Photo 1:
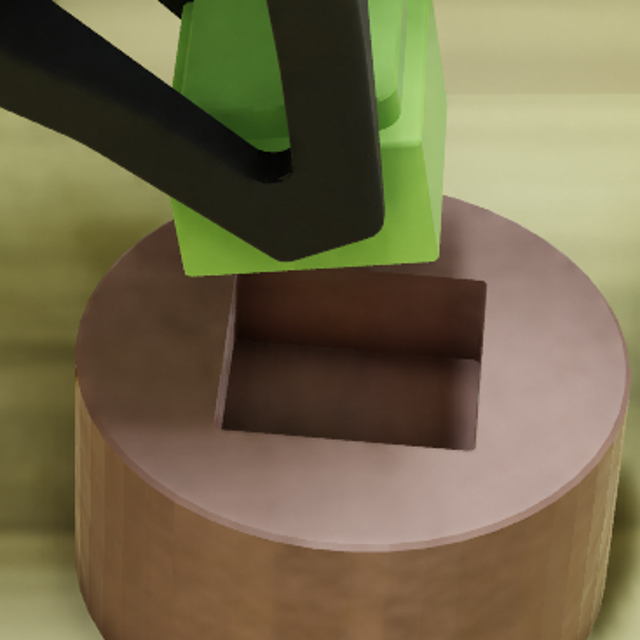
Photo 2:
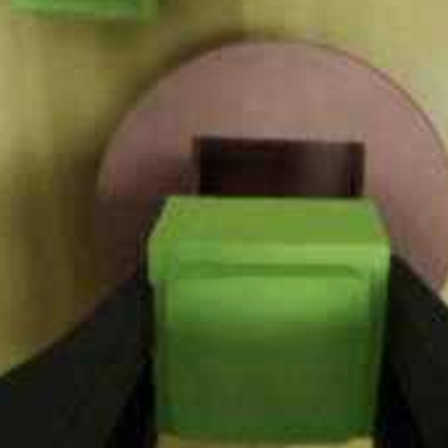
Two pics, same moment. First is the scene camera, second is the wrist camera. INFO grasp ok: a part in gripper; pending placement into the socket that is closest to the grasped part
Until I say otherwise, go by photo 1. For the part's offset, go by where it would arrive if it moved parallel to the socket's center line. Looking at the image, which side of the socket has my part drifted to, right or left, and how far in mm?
Left, 5.7 mm

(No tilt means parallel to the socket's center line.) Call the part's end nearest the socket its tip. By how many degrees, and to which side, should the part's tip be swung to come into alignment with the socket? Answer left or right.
10 degrees, left

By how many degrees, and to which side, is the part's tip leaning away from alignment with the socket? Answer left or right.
10 degrees, right
